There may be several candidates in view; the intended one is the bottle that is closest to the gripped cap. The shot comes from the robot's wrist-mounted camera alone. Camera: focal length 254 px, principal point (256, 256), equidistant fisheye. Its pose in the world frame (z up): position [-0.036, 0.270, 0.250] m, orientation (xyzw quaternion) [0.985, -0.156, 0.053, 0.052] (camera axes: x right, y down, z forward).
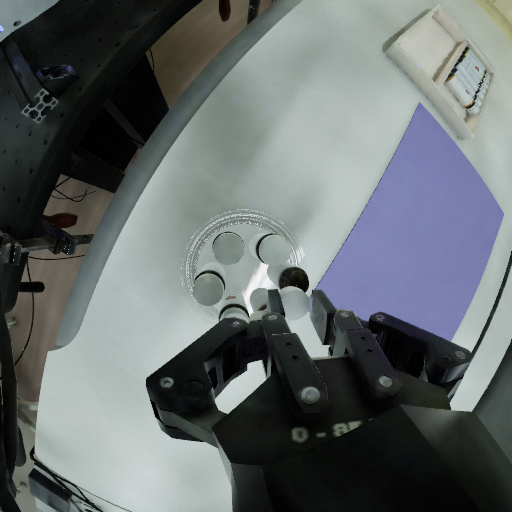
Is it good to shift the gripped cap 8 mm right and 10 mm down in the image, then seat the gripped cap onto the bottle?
Not yet. That move goes the wrong way. Move the gripped cap 8 mm right and 10 mm up in the image. Then slide it straight on.

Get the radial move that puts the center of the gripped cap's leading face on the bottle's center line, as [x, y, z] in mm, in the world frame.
[10.4, 6.7, 0.0]

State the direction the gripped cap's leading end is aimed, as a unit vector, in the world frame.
[0.00, 0.01, -1.00]

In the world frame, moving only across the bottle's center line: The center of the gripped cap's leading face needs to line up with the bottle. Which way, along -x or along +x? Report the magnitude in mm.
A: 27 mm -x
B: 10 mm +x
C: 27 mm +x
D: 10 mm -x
B

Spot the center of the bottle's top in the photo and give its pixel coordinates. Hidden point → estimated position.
(297, 284)

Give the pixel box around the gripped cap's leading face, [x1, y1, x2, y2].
[275, 286, 303, 314]

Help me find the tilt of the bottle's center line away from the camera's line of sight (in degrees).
20

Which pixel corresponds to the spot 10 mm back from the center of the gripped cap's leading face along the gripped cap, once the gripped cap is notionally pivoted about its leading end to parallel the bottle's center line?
(293, 304)

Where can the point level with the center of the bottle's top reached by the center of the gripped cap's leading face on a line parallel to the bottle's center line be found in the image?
(286, 297)
